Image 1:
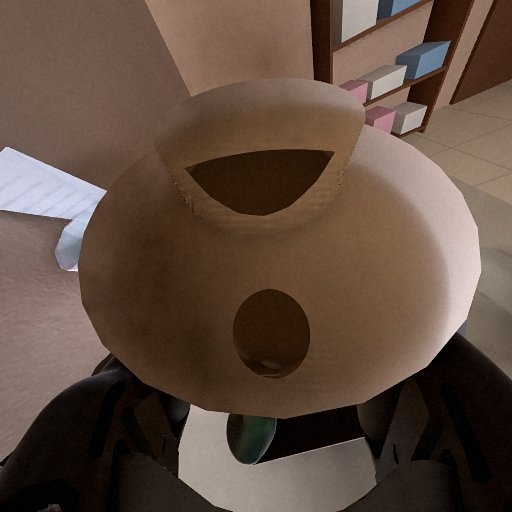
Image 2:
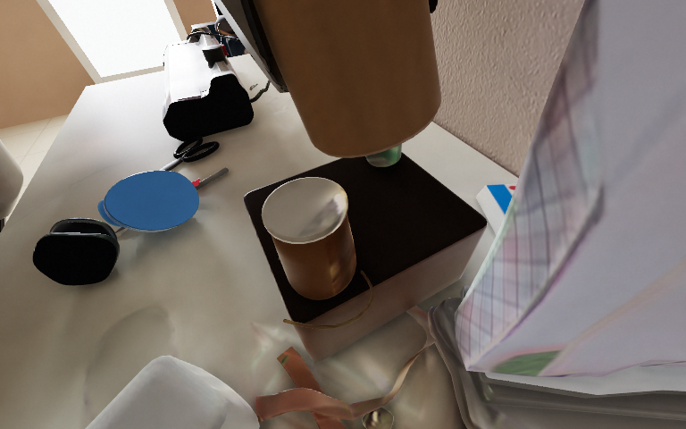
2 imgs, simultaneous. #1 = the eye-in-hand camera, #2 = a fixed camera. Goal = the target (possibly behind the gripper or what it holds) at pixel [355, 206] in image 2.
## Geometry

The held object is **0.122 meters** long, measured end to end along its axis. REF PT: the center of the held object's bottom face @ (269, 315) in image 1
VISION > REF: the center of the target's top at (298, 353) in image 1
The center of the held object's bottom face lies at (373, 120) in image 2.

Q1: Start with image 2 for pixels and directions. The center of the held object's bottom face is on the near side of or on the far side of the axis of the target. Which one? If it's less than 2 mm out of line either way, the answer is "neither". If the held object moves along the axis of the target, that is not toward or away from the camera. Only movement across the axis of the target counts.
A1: near side

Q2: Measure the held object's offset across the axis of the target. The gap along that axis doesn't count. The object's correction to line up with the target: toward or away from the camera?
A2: Away

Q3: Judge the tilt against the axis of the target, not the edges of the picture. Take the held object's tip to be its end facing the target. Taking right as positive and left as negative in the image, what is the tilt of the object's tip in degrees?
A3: 16°

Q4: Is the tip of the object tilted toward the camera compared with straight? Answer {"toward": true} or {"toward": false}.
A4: {"toward": true}

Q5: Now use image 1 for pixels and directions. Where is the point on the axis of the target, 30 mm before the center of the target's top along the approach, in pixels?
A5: (293, 348)

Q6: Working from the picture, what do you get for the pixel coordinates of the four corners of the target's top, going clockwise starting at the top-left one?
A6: (225, 317), (336, 274), (433, 420), (241, 469)

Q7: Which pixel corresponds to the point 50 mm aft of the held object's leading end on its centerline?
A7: (268, 295)

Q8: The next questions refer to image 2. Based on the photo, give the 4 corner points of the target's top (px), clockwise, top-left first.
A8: (240, 193), (388, 139), (493, 222), (294, 329)

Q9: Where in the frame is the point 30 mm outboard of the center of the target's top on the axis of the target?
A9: (354, 176)

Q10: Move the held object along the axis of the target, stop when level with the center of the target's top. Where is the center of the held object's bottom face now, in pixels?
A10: (371, 218)

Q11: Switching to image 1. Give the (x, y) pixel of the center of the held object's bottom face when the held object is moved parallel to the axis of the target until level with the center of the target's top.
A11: (289, 336)
